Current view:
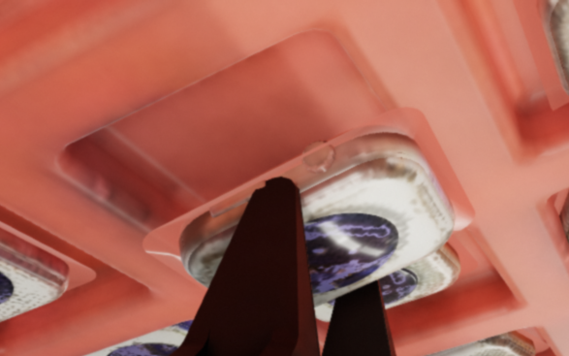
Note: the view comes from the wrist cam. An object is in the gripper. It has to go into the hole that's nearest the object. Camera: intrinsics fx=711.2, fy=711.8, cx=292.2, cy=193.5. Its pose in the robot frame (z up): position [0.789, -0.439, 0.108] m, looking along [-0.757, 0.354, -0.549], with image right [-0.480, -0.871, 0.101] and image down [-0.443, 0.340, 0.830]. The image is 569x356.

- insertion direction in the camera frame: [-0.10, -0.83, 0.55]
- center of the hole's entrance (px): (262, 176)
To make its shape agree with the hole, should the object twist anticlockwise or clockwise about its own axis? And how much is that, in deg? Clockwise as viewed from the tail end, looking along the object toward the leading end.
3° anticlockwise
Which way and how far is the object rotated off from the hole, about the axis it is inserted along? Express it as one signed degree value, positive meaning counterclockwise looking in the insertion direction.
-3°
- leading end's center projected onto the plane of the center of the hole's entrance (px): (309, 170)
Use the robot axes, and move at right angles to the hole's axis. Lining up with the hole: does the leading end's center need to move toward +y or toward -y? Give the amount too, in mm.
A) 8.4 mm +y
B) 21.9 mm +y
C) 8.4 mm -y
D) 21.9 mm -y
A
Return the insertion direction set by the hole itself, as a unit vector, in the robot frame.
[0.00, 0.00, -1.00]
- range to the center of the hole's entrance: 13.8 cm
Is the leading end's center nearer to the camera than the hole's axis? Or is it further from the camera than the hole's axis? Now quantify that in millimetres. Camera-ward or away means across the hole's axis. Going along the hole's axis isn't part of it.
0.4 mm nearer
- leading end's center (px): (314, 212)
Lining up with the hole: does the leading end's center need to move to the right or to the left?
left
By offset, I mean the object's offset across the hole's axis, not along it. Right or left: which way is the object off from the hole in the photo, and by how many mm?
Right, 9.1 mm
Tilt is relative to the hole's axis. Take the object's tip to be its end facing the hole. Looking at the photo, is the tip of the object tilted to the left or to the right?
To the left.
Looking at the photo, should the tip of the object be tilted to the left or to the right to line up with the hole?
To the right.
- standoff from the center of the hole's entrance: 9.7 mm
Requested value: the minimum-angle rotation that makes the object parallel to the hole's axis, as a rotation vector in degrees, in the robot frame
[-8, 1, 0]
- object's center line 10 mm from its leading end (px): (329, 257)
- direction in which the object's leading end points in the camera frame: [-0.24, -0.78, 0.58]
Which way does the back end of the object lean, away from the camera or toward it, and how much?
Toward the camera, 2 degrees.
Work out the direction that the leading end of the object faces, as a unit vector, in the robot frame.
[0.02, 0.14, -0.99]
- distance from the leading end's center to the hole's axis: 9.1 mm
